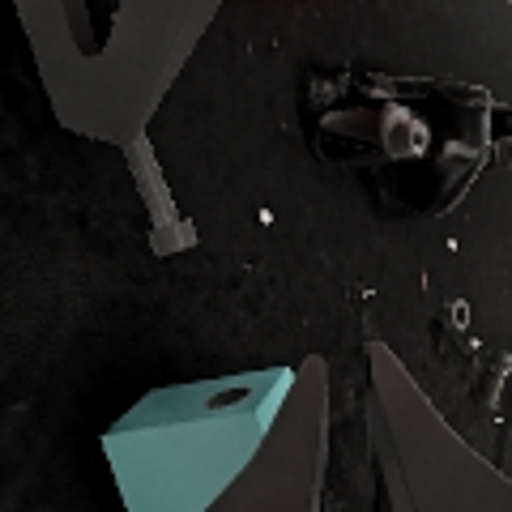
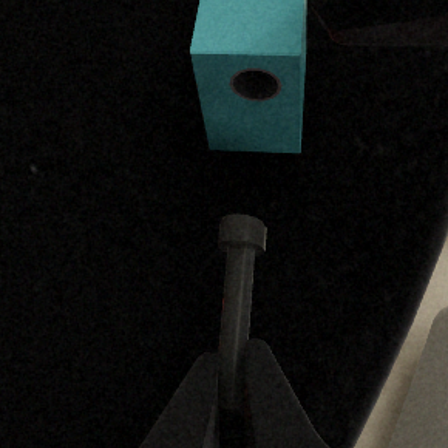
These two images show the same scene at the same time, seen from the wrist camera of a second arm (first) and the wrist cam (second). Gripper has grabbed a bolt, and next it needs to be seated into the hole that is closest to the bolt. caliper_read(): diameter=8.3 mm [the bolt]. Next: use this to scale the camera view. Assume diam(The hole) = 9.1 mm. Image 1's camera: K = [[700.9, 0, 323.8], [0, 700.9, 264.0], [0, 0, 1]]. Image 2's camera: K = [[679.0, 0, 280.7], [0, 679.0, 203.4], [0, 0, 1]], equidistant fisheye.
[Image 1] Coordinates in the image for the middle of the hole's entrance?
(228, 397)
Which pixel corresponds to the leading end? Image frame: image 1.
(179, 251)
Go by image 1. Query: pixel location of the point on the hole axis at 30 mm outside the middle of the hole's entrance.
(181, 252)
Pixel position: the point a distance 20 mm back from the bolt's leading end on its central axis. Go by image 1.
(138, 150)
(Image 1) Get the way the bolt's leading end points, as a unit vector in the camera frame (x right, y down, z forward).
[0.34, 0.93, 0.15]
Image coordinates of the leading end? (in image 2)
(243, 221)
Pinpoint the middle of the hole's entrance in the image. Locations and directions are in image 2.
(255, 85)
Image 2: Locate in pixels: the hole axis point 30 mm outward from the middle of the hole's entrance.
(241, 218)
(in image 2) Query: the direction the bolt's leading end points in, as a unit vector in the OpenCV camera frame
[0.07, -0.91, 0.41]
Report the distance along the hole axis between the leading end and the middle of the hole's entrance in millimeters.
30.4 mm
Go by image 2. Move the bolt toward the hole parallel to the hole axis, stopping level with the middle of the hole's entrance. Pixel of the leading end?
(257, 85)
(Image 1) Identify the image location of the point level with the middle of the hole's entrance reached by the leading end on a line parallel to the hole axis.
(226, 398)
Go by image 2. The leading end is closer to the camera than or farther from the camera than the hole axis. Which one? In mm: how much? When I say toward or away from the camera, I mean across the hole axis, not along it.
Farther, 0.1 mm
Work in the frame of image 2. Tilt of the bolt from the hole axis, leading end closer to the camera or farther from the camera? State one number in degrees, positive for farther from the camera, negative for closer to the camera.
-5
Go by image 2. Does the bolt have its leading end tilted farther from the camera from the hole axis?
No
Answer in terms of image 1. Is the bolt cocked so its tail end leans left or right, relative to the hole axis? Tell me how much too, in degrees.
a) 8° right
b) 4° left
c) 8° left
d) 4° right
b
